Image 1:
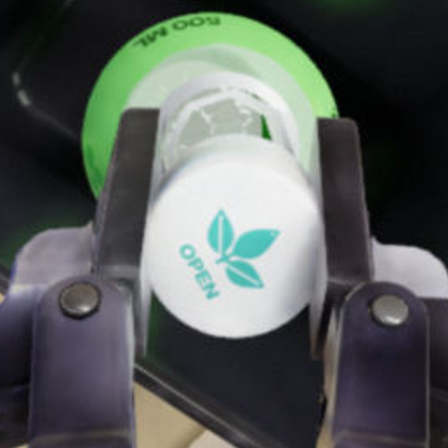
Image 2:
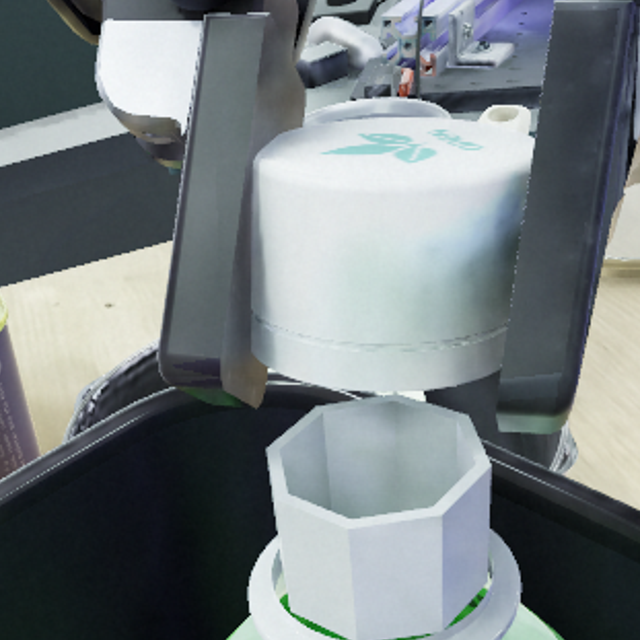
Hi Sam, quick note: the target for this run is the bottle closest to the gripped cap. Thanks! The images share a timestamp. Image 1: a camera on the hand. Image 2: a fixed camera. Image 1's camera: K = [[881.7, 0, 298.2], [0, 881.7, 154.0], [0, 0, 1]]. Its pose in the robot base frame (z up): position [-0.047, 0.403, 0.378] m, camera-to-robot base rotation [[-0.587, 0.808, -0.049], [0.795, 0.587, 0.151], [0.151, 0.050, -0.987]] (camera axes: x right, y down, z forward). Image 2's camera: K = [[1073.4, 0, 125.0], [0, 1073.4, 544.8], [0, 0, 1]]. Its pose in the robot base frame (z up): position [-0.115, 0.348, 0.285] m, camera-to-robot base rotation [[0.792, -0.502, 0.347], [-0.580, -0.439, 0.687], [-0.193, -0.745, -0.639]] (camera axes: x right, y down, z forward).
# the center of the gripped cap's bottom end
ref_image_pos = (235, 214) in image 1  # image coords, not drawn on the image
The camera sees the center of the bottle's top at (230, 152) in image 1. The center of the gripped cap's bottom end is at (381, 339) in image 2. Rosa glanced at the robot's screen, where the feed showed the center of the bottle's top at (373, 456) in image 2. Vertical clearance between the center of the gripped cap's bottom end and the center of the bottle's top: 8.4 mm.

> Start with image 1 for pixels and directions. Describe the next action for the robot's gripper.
Tilt the gripped cap's rear end 4.5° right and 10.3° up in the image, pivoting on its leading end. Shift the gripped cap 10.6 mm up in the image. Then slide it straight on.
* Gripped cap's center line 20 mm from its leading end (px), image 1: (236, 251)
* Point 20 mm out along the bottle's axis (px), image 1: (239, 158)
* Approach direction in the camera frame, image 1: [-0.15, -0.05, 0.99]
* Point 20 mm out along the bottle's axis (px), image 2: (364, 294)
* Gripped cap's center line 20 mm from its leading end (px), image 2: (393, 153)
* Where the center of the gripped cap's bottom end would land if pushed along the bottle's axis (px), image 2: (383, 401)
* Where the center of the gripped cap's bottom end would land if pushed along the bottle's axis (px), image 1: (232, 208)
